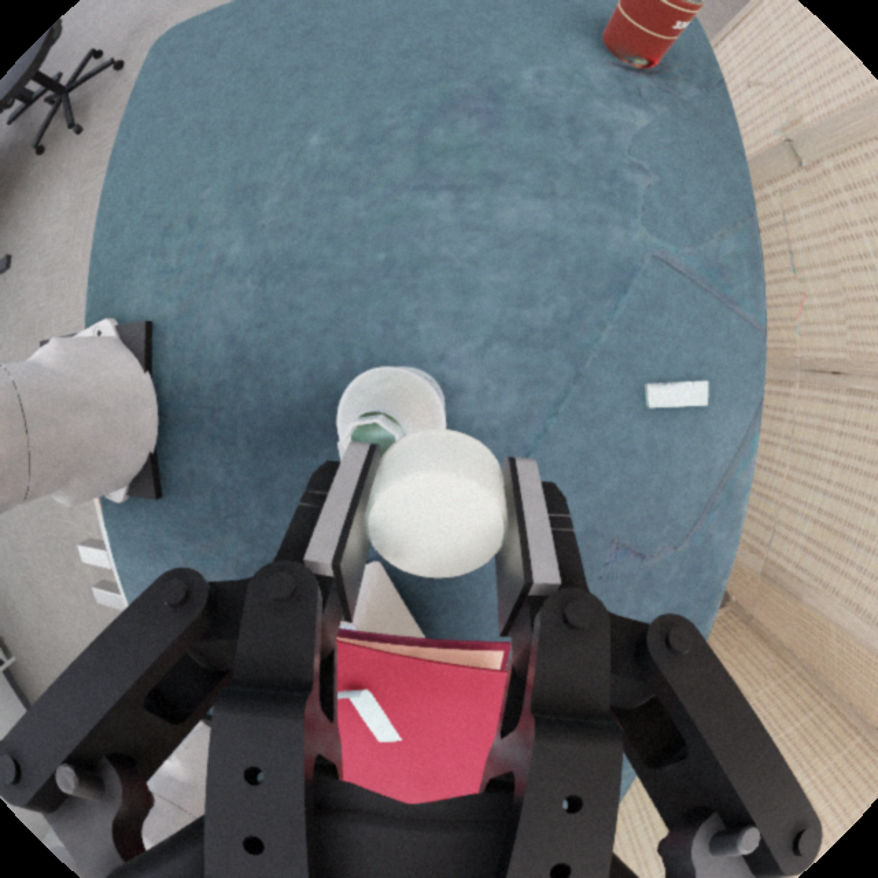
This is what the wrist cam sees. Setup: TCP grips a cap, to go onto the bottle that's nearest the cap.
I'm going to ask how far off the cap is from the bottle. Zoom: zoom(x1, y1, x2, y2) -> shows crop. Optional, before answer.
zoom(290, 290, 590, 590)
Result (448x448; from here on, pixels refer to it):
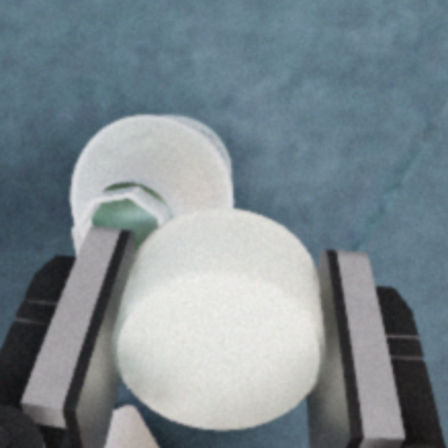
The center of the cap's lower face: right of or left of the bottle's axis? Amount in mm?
27 mm right
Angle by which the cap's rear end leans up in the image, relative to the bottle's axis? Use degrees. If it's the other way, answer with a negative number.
-18
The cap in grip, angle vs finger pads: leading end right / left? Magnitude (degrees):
0°
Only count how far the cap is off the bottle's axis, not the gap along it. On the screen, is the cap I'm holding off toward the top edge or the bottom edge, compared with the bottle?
top
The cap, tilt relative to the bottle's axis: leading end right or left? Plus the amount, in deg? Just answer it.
2° right
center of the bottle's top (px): [119, 241]
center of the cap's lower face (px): [222, 293]
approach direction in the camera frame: [0.01, -0.18, 0.98]
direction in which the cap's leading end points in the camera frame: [0.04, -0.48, 0.88]
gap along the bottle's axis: 54 mm
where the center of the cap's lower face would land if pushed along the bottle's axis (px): [225, 230]
